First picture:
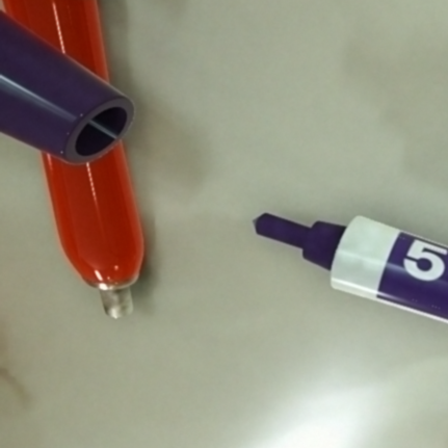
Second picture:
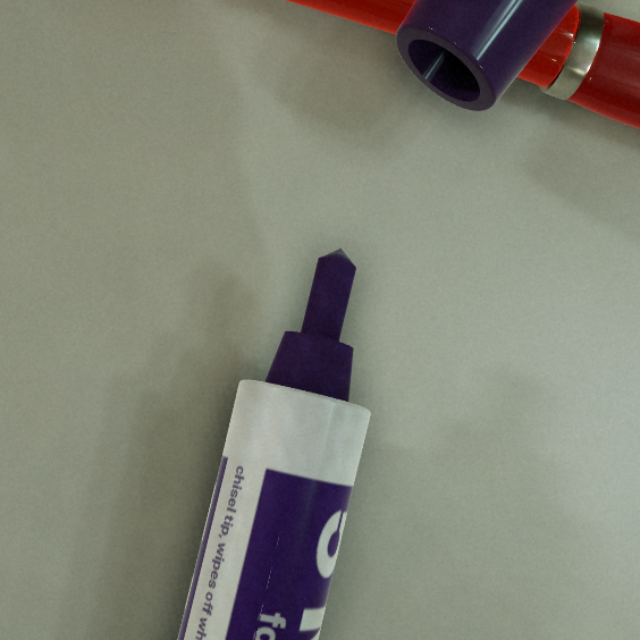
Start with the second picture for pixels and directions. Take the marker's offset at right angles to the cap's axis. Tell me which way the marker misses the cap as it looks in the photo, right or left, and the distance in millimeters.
Right, 2 millimeters

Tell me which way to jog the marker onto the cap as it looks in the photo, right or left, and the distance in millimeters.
Left, 2 millimeters

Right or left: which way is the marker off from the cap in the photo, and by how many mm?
Right, 2 mm

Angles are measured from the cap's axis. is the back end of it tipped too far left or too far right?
right

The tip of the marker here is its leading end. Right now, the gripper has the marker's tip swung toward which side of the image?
Left

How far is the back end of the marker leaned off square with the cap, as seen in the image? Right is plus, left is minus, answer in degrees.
21°

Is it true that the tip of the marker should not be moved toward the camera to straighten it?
No

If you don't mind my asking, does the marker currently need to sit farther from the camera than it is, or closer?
farther

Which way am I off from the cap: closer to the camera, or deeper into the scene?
Closer to the camera.
